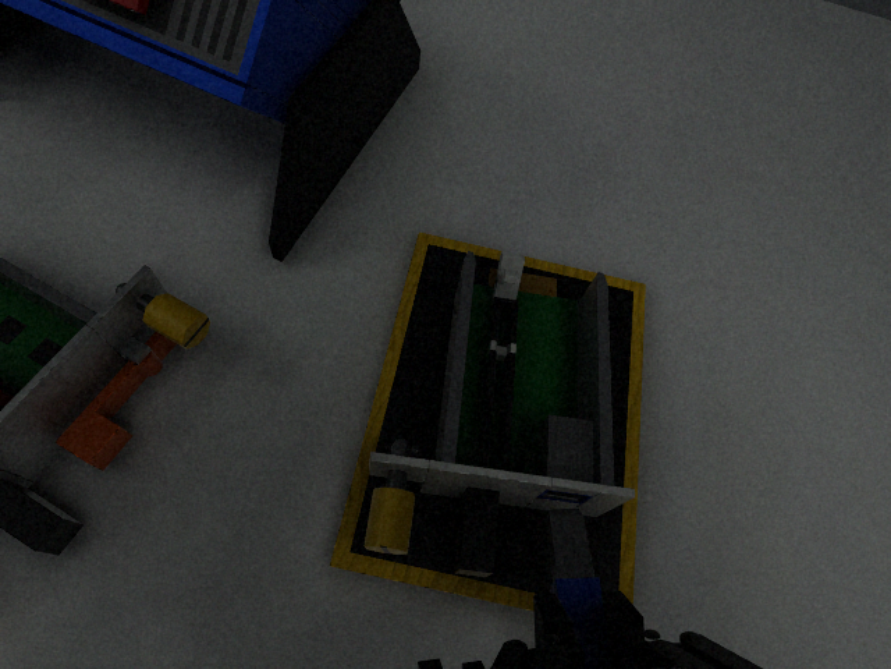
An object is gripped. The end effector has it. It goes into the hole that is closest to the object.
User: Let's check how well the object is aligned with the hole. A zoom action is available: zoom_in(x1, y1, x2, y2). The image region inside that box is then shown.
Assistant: zoom_in(430, 420, 670, 660)
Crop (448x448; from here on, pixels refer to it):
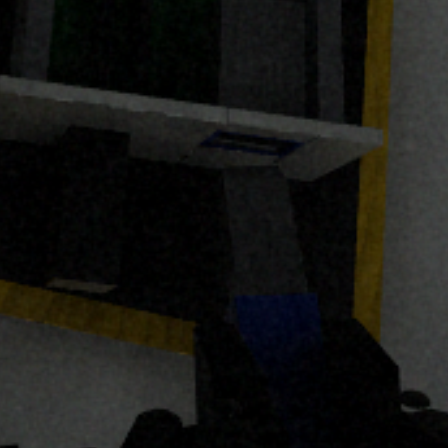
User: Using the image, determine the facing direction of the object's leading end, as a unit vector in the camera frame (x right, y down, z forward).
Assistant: [-0.03, -0.80, 0.59]
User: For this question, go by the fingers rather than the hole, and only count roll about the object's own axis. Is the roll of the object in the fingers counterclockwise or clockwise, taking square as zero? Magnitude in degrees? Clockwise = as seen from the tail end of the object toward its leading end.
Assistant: 0°
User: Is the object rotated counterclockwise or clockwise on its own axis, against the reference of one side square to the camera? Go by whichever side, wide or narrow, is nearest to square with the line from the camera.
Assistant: clockwise
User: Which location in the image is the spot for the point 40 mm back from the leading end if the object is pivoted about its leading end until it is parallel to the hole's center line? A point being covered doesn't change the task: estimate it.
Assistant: (245, 412)
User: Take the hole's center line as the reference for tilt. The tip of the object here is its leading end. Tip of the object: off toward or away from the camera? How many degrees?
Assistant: Away, 6°
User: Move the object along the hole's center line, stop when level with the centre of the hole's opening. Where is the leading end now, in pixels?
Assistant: (248, 140)
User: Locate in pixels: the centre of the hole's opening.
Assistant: (251, 144)
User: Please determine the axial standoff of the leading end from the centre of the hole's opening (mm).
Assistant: 6 mm
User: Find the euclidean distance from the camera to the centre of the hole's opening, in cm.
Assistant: 21.5 cm
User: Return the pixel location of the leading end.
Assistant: (247, 172)
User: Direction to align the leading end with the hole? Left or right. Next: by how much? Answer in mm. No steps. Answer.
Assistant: right, 1 mm
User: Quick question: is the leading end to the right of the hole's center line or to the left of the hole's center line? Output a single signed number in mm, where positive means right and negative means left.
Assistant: -1
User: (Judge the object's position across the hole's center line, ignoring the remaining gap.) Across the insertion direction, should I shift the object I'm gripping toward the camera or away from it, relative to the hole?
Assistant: I should shift it away from the camera.
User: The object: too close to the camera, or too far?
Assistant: Too close
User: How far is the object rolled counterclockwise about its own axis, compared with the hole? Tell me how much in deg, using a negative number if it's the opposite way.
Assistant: +6
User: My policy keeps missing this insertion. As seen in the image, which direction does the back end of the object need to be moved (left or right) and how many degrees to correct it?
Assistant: Left, 9 degrees
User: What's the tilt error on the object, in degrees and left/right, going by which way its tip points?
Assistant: 9° left
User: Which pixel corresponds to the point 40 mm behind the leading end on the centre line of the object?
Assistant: (285, 411)
